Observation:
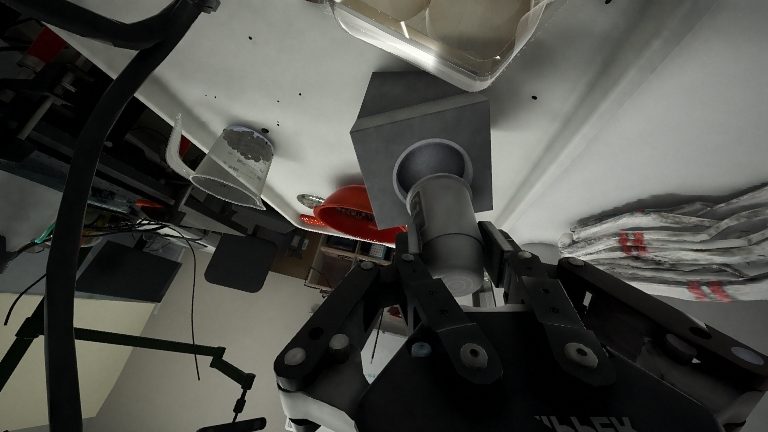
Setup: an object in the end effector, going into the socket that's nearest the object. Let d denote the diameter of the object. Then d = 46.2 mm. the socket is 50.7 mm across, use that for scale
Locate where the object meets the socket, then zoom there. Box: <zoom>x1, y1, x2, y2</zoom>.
<zoom>330, 110, 550, 330</zoom>
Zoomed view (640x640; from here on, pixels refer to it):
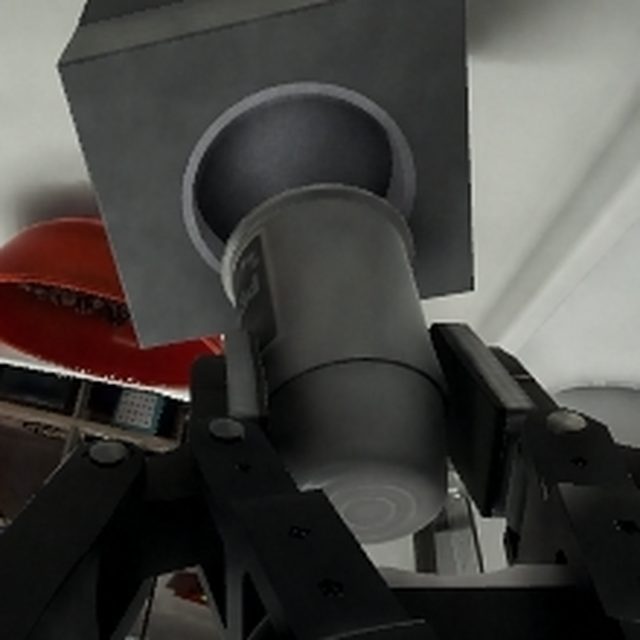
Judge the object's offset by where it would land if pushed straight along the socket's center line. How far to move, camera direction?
15 mm toward the camera.
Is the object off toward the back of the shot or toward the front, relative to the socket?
Toward the back
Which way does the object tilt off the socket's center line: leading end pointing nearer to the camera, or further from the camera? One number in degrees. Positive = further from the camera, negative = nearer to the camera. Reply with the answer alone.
-10
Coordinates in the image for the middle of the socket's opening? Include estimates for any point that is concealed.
[297, 198]
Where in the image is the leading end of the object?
[315, 261]
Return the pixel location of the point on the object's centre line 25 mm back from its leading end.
[330, 332]
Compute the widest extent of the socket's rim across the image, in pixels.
215
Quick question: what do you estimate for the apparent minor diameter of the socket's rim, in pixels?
191
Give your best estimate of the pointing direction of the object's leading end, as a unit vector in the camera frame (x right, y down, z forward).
[0.01, -0.67, 0.74]
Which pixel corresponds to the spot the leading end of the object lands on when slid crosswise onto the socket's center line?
[299, 206]
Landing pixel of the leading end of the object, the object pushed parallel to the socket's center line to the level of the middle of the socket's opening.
[312, 251]
